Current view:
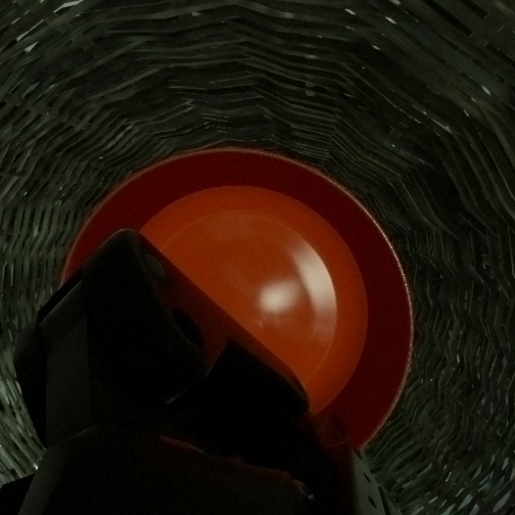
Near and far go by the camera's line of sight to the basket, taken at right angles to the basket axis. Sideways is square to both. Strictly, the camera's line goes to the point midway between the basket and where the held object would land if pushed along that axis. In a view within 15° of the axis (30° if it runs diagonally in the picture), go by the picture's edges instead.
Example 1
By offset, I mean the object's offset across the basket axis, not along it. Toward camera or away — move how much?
21 mm away from the camera.

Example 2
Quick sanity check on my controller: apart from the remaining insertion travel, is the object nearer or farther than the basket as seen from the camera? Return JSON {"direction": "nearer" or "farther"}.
{"direction": "nearer"}

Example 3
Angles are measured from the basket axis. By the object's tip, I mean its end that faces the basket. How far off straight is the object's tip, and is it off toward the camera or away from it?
5°, away from the camera

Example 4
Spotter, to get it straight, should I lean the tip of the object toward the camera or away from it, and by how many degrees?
Toward the camera, 5°

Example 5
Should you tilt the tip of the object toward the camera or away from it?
toward
